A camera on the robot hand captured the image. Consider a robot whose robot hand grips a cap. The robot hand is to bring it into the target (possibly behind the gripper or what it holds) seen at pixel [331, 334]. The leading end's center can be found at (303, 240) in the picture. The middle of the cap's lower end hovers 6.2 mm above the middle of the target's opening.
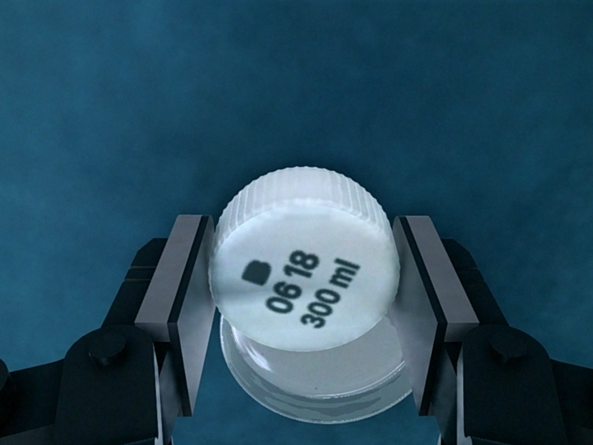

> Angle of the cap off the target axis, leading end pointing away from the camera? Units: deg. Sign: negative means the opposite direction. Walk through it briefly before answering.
Leading end at (303, 240)
10 mm back along its center line: (303, 266)
If it were straight, that would be at (303, 257)
The difference has a component of 9.2 px away from the camera
At about 4.19 px/mm, that's 9.2 / 4.19 = 2.2 mm
Its back end leans asin(2.2 / 10) = 13° that way, so its leading end points toward the camera
=> -13

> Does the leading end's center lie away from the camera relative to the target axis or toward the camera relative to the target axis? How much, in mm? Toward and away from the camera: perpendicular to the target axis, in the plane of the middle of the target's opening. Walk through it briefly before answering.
Leading end at (303, 240), target at (331, 334)
Gap along the axis ≈ 6.2 mm
Pushed straight in, it lands at (302, 231)
Its miss has a component of 104.9 px toward the camera
Scale that way ≈ 3.48 px/mm
Offset = 104.9 / 3.48 = 30.1 mm
=> Toward, 30.1 mm
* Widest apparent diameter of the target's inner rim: 216 px
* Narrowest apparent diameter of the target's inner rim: 186 px
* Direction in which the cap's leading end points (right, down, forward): [-0.01, -0.56, 0.83]
